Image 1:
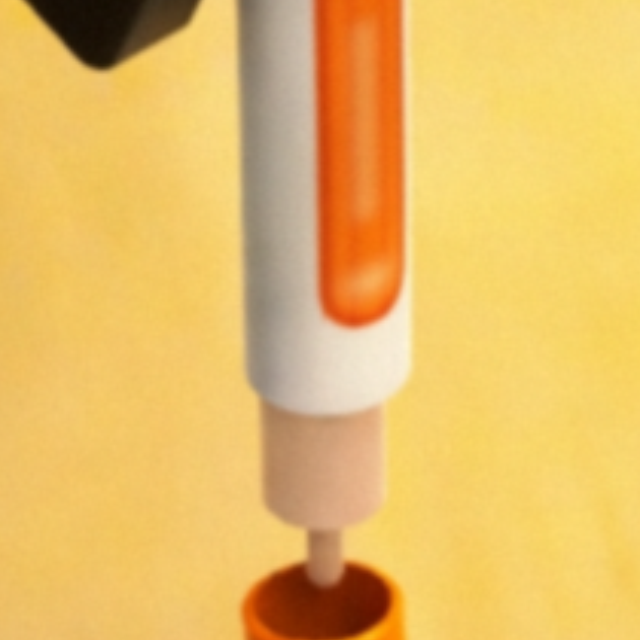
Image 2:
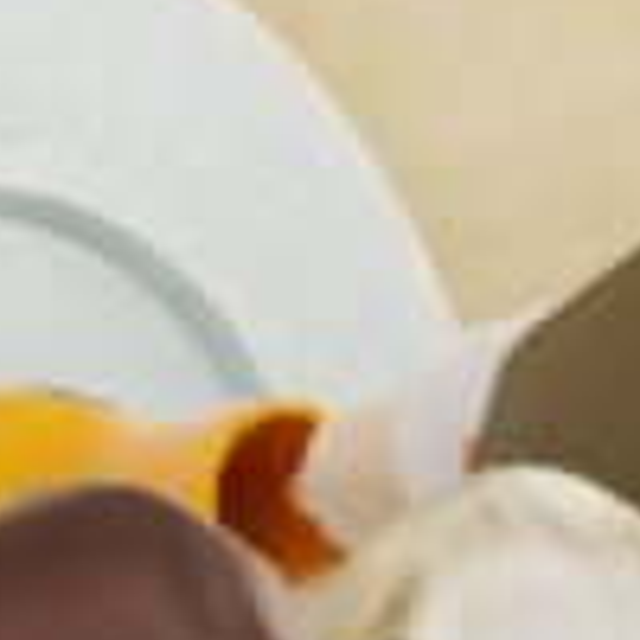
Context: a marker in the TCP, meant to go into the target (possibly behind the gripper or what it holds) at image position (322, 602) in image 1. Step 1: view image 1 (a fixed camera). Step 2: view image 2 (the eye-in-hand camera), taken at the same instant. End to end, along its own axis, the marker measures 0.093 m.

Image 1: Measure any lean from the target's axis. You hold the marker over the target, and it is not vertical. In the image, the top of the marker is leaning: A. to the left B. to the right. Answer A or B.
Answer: B

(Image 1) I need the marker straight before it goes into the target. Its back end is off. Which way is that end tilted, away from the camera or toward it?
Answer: Toward the camera.

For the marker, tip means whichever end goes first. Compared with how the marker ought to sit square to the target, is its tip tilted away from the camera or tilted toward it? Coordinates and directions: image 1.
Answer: Away from the camera
